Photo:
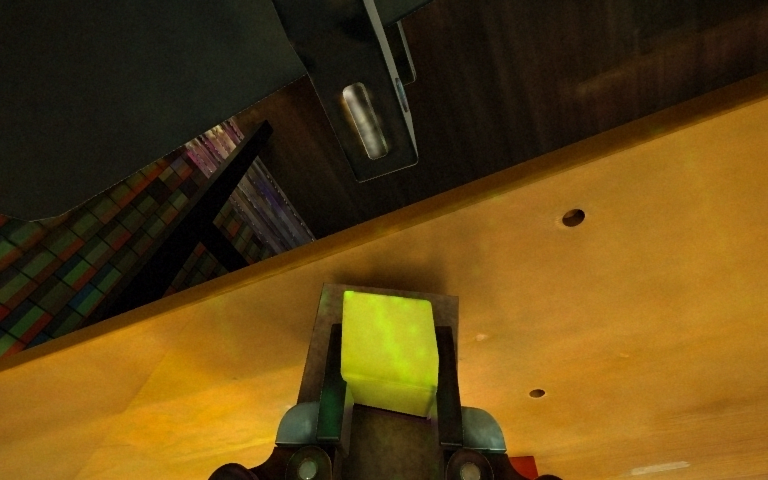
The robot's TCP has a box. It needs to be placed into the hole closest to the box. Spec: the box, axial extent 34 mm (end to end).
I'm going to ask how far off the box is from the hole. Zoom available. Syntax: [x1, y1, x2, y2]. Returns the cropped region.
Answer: [270, 260, 460, 450]
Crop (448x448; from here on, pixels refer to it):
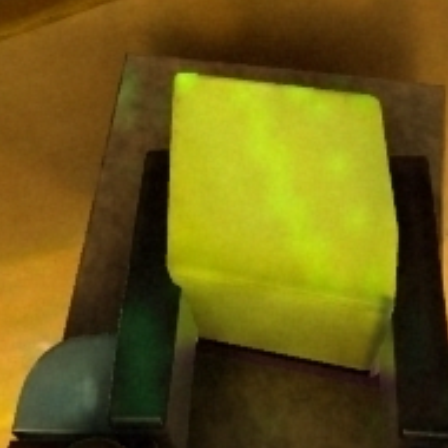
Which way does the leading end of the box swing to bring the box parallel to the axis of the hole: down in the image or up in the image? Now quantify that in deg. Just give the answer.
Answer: Up, 4°
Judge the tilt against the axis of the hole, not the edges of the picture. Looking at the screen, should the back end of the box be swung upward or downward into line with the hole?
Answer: downward
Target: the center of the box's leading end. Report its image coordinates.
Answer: (278, 262)
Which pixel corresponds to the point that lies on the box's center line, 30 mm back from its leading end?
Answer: (276, 192)
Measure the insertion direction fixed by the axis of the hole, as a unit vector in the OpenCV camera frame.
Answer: [0.01, 0.53, 0.85]
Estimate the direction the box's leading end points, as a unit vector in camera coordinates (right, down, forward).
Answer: [0.02, 0.59, 0.81]
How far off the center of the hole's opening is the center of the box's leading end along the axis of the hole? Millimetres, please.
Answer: Can't tell exactly from nearly end-on: probably 0 to 13 mm. A side view would help.
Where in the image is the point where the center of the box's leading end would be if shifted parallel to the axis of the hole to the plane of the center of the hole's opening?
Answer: (278, 264)
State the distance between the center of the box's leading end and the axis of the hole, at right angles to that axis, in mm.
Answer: 0.7 mm
